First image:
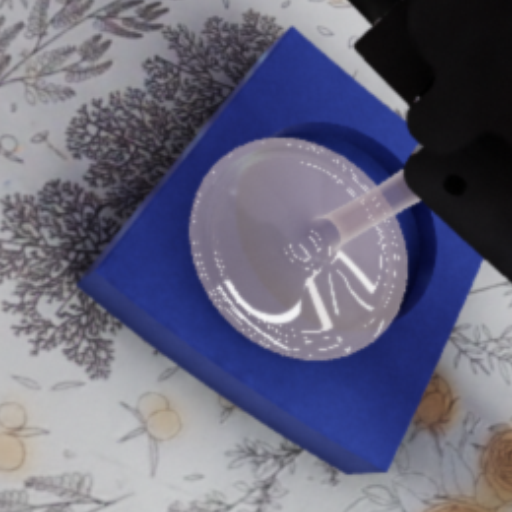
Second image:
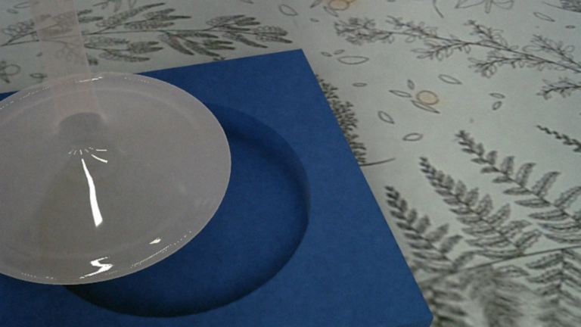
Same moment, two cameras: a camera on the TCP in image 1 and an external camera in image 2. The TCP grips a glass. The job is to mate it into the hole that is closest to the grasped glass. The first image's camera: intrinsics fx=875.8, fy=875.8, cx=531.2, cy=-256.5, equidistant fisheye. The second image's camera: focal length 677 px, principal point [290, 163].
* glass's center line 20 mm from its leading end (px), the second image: [77, 109]
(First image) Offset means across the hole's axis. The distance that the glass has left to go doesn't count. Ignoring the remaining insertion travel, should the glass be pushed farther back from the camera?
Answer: Yes.
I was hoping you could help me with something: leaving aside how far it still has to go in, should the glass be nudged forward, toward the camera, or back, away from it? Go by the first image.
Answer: back
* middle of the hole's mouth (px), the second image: [173, 194]
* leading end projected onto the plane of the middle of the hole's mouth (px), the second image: [95, 184]
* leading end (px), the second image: [91, 168]
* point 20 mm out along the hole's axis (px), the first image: [372, 206]
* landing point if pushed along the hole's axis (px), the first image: [292, 251]
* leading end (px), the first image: [301, 247]
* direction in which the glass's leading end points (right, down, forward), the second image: [-0.05, 0.68, 0.73]
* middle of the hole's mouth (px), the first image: [341, 224]
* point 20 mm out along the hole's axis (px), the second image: [166, 139]
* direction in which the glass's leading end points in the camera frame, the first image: [-0.61, 0.64, 0.46]
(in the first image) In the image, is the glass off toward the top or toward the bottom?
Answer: Bottom
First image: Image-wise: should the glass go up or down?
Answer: Up
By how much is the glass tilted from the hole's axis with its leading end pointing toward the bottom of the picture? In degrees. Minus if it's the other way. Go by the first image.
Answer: 0
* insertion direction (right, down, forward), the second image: [-0.05, 0.67, 0.74]
